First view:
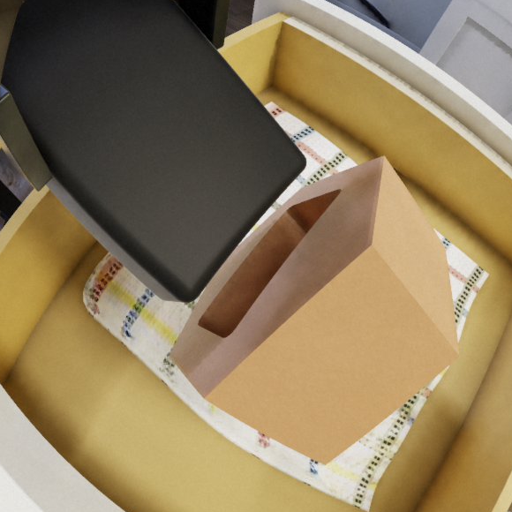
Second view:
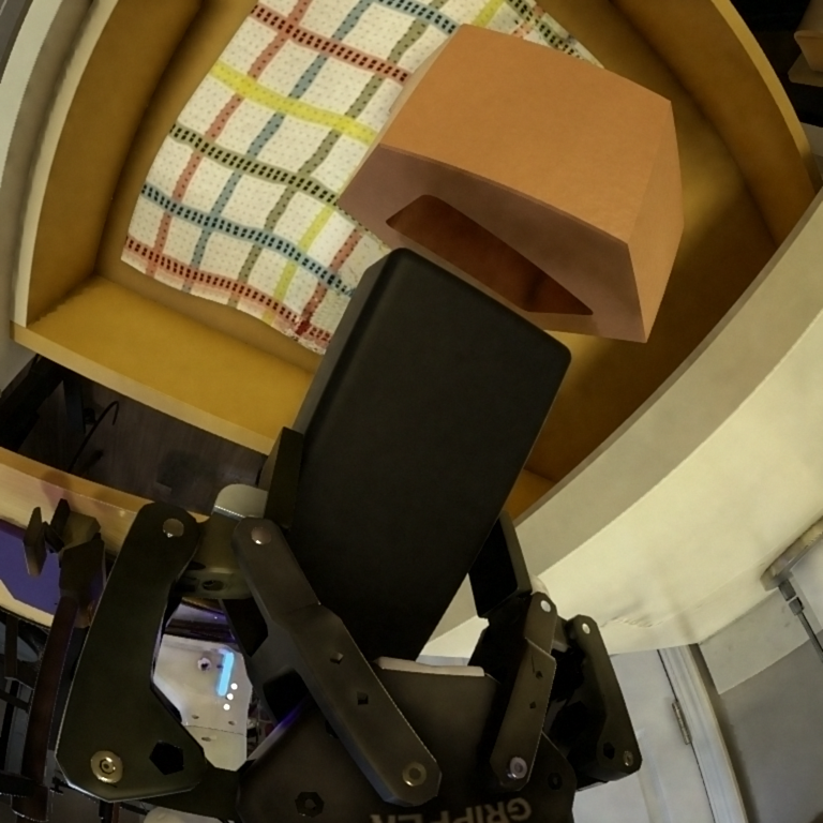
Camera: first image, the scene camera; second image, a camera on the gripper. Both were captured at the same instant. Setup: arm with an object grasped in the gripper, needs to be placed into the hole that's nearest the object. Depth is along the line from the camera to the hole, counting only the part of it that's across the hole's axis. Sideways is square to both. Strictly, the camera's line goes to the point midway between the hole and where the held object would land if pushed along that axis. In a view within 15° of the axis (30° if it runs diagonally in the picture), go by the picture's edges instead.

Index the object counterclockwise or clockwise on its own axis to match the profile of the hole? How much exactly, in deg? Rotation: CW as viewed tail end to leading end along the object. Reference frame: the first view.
3° clockwise
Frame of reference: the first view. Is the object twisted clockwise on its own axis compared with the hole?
No
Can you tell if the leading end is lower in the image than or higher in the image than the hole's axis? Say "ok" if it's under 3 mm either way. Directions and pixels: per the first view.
ok
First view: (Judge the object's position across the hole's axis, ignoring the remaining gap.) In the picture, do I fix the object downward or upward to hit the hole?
Fix it upward in the picture.
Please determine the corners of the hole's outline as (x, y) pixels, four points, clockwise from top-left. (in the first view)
(289,206), (345,186), (227,340), (195,324)
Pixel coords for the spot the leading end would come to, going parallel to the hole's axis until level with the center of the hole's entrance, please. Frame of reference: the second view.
(488,265)
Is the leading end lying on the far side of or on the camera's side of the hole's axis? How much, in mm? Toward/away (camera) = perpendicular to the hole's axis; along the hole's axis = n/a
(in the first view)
1.6 mm to the far side
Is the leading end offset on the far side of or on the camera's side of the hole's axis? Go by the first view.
Far side
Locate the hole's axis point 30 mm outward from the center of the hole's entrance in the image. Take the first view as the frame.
(213,207)
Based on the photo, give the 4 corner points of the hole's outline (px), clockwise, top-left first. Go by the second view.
(382,222), (428,191), (598,316), (525,311)
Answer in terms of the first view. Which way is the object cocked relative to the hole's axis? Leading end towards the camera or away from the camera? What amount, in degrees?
1° away
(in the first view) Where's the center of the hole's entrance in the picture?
(263,257)
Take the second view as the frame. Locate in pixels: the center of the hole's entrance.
(488,263)
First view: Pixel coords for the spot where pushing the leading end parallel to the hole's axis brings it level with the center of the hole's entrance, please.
(260,259)
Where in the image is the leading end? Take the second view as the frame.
(470,302)
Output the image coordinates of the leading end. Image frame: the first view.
(234,234)
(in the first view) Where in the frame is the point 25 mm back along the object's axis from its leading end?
(192,190)
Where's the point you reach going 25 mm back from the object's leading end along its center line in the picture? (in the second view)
(442,363)
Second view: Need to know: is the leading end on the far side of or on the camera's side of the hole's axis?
Far side
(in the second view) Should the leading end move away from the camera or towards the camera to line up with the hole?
Towards
